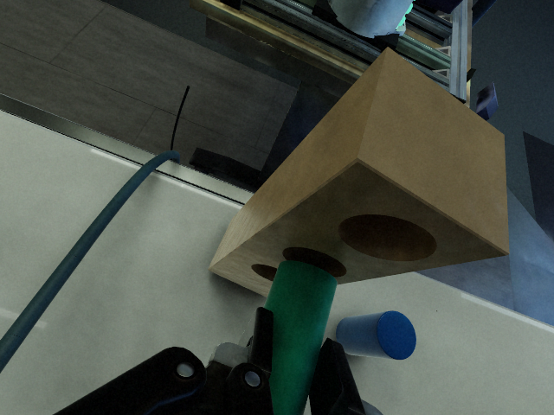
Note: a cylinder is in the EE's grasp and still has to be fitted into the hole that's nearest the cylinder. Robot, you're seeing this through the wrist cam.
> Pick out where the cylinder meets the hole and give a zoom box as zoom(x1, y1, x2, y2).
zoom(230, 225, 420, 415)
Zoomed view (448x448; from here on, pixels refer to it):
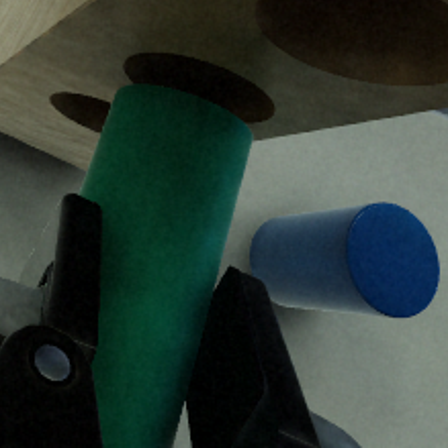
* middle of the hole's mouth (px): (197, 89)
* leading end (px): (183, 114)
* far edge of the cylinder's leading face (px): (178, 133)
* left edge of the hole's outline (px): (123, 65)
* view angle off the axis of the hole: 70.0°
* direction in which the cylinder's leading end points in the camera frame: [0.34, -0.82, 0.46]
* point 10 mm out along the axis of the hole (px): (182, 137)
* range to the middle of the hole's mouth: 14.1 cm
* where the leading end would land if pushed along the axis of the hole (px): (187, 103)
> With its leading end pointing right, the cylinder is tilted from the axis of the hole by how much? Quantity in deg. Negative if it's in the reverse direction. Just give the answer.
0.5
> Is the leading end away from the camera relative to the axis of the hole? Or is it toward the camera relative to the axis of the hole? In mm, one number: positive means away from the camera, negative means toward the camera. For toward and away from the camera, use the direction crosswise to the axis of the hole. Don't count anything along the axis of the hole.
9.7
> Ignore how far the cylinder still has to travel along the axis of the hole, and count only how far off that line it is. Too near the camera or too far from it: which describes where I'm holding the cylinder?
Too far from it.
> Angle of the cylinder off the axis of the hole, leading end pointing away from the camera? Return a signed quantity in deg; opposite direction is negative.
-0.6
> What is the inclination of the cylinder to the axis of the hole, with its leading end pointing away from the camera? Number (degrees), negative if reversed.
-0.6
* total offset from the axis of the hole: 9.7 mm
